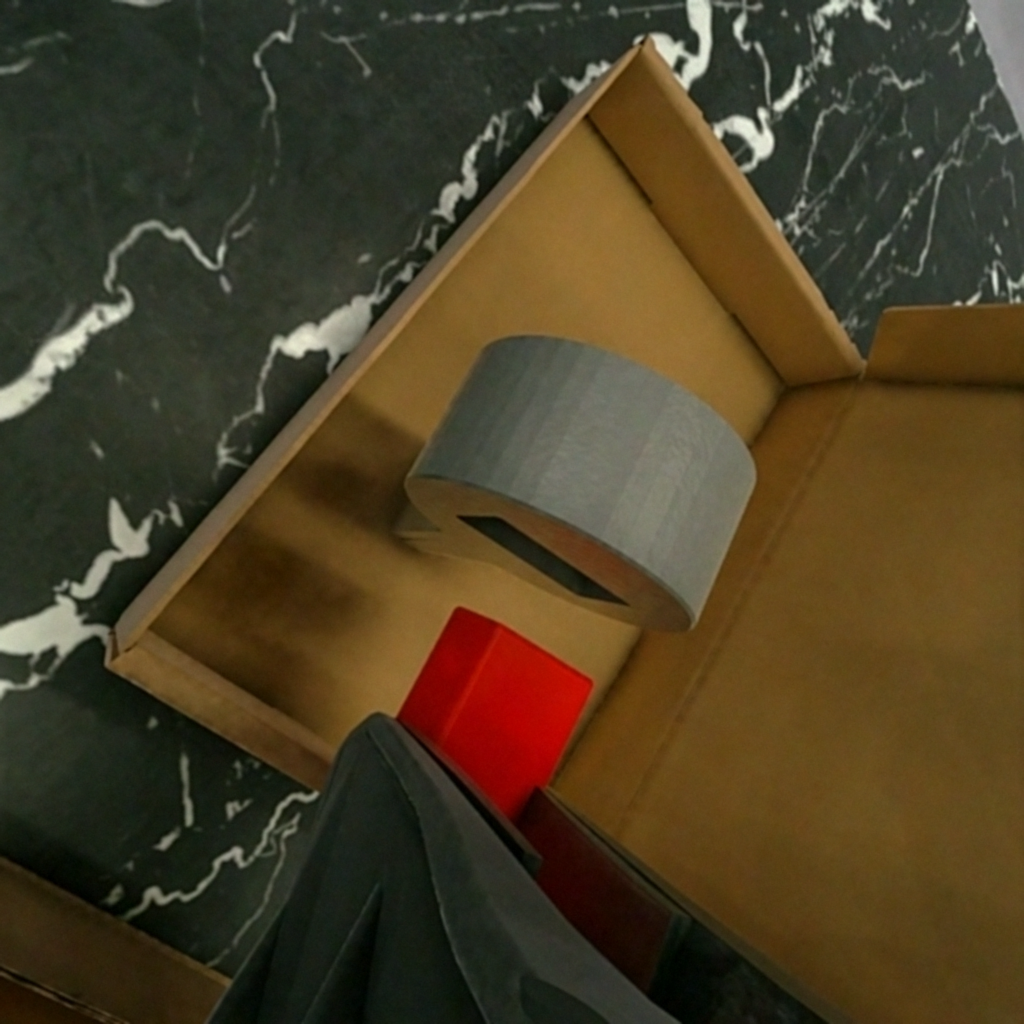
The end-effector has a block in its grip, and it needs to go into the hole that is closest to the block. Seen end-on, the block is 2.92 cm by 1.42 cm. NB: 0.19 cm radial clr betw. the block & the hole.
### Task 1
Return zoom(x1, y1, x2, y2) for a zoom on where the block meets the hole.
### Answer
zoom(390, 400, 810, 820)
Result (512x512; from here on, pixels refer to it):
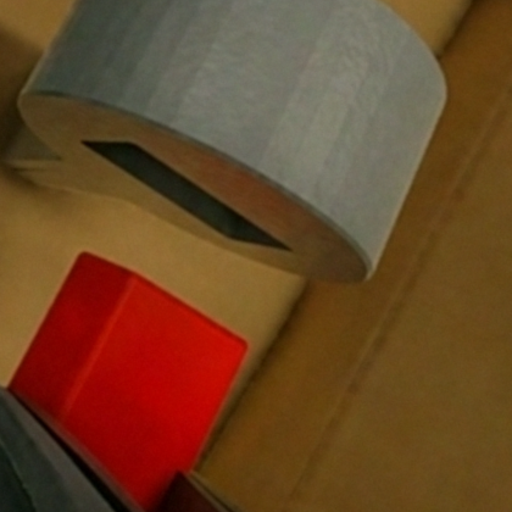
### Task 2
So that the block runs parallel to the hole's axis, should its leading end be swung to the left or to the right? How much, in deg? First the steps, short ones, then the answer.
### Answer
Leading end at (168, 296)
20 mm back along its center line: (107, 417)
If it were straight, that would be at (109, 419)
The difference has a component of 2.0 px to the left
At about 6.77 px/mm, that's 2.0 / 6.77 = 0.3 mm
Its tail end leans asin(0.3 / 20) = 1° that way, so its leading end points to the right
Answer: 1 degree left
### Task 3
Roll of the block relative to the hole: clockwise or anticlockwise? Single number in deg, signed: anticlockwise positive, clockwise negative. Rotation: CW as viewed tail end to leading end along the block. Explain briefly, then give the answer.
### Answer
Across its leading end, its midline runs from (105, 257) to (223, 330)
Matched to the hole, that would run from (95, 253) to (234, 335)
So it's rolled about 11° clockwise
Answer: -11
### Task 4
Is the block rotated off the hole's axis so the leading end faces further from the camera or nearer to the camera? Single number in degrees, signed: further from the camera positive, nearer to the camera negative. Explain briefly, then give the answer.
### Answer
If it were straight, the block would be seen about 85° from end-on
It's seen about 86° from end-on
Its tail end leans 86 - 85 = 1° further from the camera, so its leading end points nearer to the camera
Answer: -1
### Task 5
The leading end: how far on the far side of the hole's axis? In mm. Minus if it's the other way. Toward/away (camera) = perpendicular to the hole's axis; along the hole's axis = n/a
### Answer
6.3
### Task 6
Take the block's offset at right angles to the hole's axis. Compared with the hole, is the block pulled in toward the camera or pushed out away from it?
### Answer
Pushed out
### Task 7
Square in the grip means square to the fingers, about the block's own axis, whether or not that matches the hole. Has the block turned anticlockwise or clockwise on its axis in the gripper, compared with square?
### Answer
Clockwise
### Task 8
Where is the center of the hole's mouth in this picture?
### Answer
(186, 196)
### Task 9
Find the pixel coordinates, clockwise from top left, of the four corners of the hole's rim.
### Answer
(76, 140), (133, 141), (297, 252), (228, 239)
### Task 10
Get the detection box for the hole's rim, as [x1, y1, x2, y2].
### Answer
[76, 140, 297, 252]
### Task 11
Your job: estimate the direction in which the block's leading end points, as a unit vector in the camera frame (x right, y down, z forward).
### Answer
[0.46, -0.86, 0.23]
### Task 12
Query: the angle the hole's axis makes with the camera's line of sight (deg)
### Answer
78
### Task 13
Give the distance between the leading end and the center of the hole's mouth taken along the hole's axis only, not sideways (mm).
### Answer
14.1
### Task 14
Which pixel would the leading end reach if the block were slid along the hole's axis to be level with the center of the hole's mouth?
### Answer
(207, 216)
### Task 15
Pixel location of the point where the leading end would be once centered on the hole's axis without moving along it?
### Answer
(145, 280)
